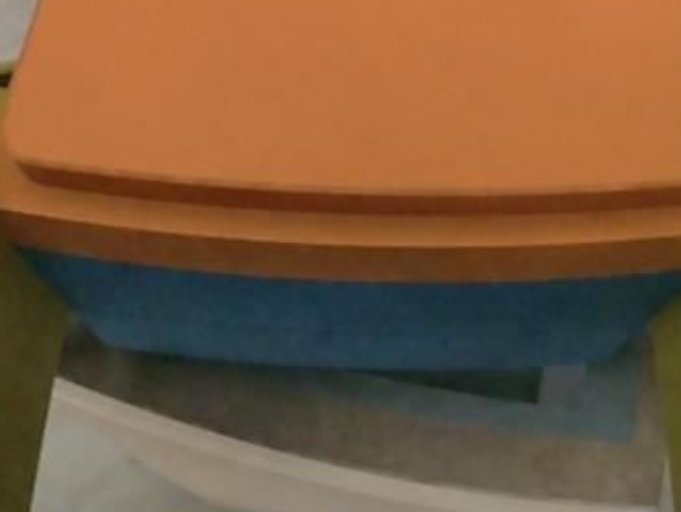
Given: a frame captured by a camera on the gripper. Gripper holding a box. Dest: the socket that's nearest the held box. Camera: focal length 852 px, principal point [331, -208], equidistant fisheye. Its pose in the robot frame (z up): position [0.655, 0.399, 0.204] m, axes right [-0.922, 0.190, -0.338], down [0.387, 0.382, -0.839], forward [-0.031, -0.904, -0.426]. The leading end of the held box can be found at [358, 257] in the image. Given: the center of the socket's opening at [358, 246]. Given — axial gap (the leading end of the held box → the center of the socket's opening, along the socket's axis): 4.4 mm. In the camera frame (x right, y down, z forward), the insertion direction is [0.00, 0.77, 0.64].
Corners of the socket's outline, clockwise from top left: [174, 87], [608, 178], [579, 410], [85, 291]
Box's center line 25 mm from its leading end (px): [362, 183]
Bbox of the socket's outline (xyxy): [85, 87, 608, 410]
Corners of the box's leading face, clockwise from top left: [143, 140], [581, 153], [603, 362], [104, 345]
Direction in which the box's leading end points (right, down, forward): [0.01, 0.77, 0.63]
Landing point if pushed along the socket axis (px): [357, 267]
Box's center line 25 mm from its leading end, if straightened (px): [364, 184]
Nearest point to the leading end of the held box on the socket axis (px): [359, 236]
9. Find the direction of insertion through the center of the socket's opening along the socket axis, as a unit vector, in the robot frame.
[0.28, -0.28, -0.92]
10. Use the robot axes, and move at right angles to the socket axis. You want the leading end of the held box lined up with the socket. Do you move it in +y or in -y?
-y
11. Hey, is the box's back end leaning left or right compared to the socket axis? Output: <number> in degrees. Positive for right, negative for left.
-1
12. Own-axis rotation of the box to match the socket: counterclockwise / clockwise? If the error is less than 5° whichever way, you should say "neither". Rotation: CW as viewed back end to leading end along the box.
Clockwise
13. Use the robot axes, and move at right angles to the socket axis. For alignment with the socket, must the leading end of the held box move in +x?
No
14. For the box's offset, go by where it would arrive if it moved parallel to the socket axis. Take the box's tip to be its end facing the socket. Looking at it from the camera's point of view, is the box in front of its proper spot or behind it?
front
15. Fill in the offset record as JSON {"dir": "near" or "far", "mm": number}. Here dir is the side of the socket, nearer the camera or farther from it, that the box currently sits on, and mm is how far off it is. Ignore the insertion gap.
{"dir": "near", "mm": 3.1}
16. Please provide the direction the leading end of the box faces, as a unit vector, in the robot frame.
[0.27, -0.28, -0.92]
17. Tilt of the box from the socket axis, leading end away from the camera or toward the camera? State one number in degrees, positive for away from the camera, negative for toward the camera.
0
